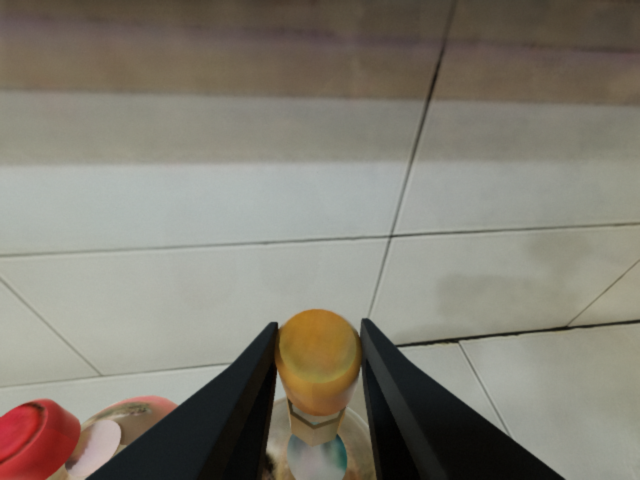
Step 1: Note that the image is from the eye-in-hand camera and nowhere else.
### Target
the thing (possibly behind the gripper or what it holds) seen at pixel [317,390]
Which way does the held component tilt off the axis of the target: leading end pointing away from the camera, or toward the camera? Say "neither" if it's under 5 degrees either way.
neither

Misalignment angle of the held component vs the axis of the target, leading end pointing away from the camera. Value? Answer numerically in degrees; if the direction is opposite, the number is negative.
3

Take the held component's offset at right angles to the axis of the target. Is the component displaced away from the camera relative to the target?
Yes
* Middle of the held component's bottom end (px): [319, 372]
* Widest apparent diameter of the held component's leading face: 80 px
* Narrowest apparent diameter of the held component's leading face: 76 px
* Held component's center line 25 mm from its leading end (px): [321, 347]
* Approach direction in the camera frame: [-0.04, 0.76, 0.65]
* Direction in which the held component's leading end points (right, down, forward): [-0.03, 0.72, 0.69]
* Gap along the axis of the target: 3 mm
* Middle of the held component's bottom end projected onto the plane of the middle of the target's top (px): [319, 376]
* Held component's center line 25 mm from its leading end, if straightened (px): [322, 343]
